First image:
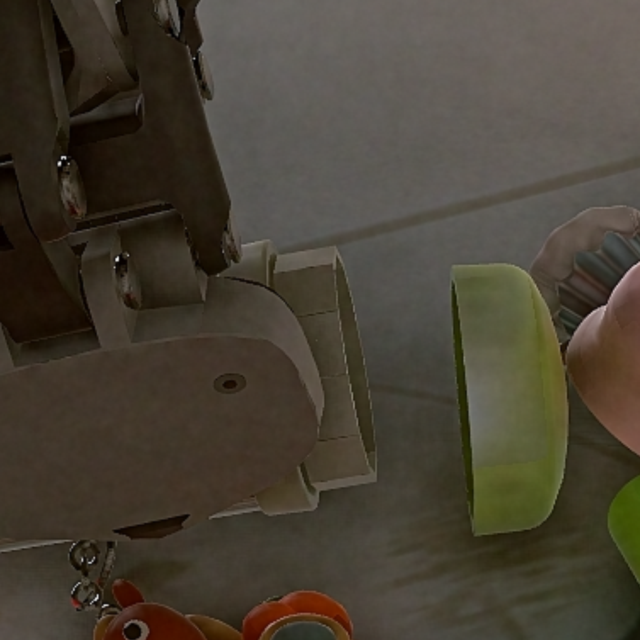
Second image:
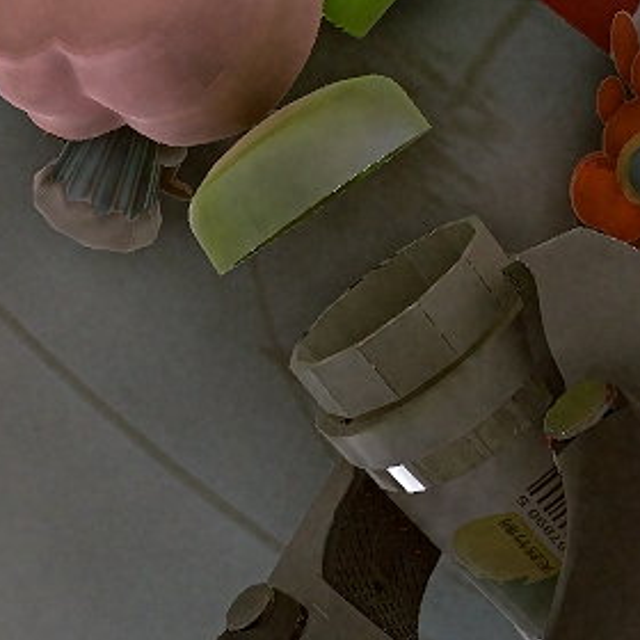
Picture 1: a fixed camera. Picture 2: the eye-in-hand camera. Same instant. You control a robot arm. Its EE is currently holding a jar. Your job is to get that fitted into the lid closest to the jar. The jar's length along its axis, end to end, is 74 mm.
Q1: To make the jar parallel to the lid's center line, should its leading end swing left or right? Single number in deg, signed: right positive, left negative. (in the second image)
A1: +2
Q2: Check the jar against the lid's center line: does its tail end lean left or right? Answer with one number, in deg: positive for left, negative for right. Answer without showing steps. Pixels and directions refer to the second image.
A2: -2
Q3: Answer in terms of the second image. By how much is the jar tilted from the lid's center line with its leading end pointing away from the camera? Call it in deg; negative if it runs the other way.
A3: -6
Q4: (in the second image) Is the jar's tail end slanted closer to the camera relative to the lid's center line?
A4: No
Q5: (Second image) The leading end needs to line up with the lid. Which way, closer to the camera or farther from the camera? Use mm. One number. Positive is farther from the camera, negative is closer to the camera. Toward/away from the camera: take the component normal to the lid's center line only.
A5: +12.1
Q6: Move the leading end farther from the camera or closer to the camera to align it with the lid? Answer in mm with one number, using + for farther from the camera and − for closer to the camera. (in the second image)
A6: +12.1
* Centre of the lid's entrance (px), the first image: (462, 400)
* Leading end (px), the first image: (355, 363)
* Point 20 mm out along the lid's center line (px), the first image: (337, 409)
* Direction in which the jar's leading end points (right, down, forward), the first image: [0.98, -0.17, -0.11]
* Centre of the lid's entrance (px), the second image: (325, 201)
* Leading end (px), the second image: (384, 289)
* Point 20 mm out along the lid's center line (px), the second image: (394, 297)
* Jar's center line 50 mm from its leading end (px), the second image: (559, 505)
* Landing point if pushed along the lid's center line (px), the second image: (321, 201)
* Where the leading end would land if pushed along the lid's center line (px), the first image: (461, 355)
